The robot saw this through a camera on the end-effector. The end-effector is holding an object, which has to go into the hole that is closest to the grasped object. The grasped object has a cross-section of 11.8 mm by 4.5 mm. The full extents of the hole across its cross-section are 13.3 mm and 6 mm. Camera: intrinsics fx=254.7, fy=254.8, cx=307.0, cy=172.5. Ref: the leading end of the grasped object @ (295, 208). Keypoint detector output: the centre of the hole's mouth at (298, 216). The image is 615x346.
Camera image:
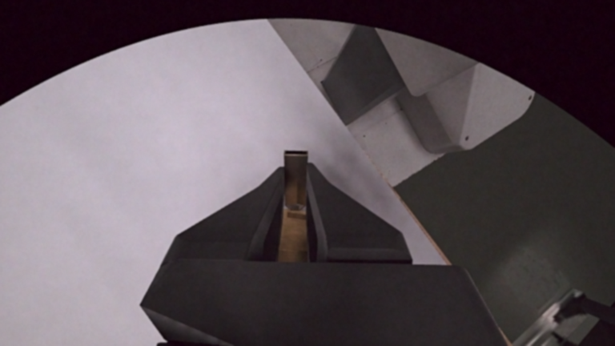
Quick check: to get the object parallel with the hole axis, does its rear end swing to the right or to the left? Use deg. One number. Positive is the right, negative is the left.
+7

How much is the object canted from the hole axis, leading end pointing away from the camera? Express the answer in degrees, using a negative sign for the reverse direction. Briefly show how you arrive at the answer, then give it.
If it were straight, the object would be seen about 61° from end-on
It's seen about 46° from end-on
Its rear end leans 61 - 46 = 15° nearer to the camera, so its leading end points further from the camera
Answer: +15

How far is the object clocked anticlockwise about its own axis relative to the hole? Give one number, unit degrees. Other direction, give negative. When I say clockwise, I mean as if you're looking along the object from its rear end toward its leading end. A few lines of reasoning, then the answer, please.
Across its leading end, its midline runs from (288, 208) to (301, 208)
Matched to the hole, that would run from (288, 208) to (301, 208)
So it's rolled about 0°
Answer: 0
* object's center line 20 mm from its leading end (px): (295, 180)
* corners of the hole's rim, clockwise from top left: (287, 212), (309, 214), (309, 220), (287, 217)
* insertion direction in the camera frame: [-0.17, 0.92, 0.36]
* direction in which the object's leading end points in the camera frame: [-0.04, 0.81, 0.59]
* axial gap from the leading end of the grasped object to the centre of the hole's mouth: 5.2 mm
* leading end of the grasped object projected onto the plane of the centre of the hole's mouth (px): (293, 215)
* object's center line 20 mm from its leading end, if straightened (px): (300, 176)
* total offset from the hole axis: 2.7 mm
